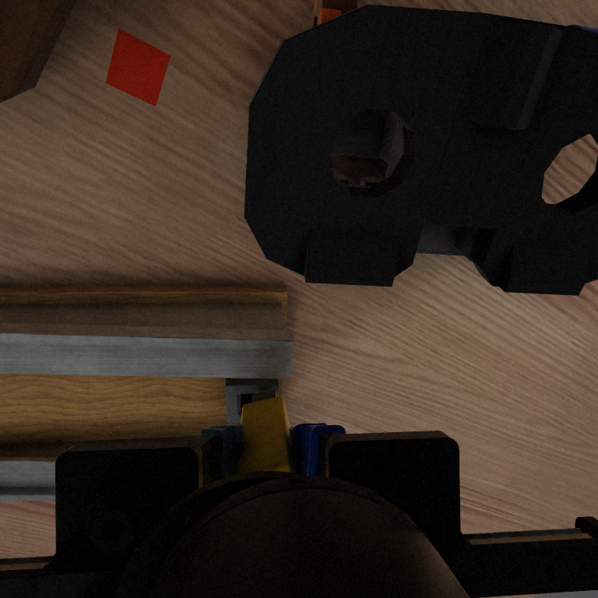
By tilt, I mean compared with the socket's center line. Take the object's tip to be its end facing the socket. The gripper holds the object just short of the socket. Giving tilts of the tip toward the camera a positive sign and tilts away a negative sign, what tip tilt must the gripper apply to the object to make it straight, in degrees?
+18°
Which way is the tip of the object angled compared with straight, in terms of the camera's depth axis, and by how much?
Away from the camera, 18°
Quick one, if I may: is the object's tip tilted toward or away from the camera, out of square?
Away
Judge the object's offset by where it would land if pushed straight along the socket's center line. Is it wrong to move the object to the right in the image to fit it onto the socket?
Yes
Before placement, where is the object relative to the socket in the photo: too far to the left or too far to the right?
It's too far to the right.
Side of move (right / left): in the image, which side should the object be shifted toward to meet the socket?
Left
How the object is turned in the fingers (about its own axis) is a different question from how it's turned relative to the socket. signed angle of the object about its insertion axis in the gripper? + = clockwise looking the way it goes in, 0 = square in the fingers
-12°
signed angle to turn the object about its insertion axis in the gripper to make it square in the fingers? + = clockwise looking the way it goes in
+12°
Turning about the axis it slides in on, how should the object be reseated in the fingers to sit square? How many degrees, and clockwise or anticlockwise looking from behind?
12 degrees clockwise
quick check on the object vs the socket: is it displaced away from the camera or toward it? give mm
toward the camera, 7.4 mm
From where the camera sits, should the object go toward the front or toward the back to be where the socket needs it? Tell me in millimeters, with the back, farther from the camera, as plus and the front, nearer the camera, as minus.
+7.4 mm
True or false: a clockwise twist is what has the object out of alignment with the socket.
False
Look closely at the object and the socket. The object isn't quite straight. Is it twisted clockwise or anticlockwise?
anticlockwise
